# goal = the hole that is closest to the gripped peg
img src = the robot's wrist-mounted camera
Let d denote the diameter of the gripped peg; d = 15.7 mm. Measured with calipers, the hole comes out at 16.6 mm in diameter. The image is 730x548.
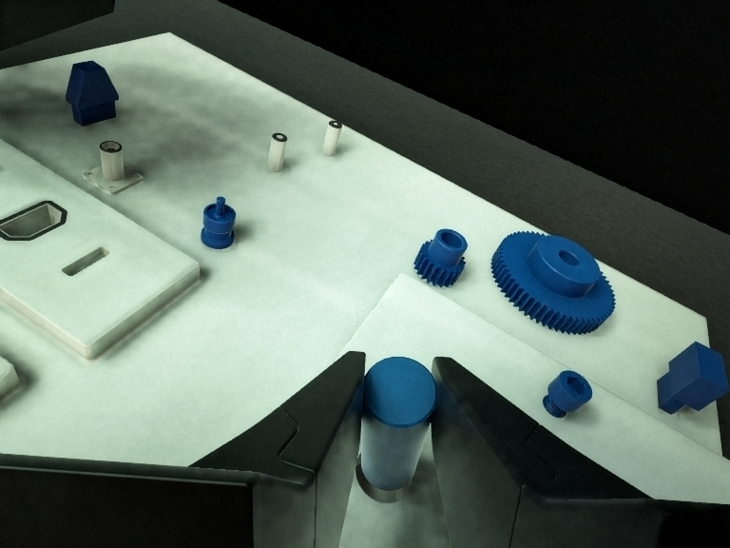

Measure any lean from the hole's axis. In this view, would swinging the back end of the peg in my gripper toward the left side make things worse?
Yes
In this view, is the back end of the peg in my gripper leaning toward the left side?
Yes
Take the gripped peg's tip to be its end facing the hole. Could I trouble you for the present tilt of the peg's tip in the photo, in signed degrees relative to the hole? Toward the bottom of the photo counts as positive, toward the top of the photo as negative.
-7°
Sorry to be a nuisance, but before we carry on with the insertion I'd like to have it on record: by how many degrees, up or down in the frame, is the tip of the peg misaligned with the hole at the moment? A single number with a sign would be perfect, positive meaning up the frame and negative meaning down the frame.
+7°
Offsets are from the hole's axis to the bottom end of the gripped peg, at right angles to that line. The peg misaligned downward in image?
No
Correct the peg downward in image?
Yes
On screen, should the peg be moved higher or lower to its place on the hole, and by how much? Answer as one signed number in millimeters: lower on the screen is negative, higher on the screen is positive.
-2 mm
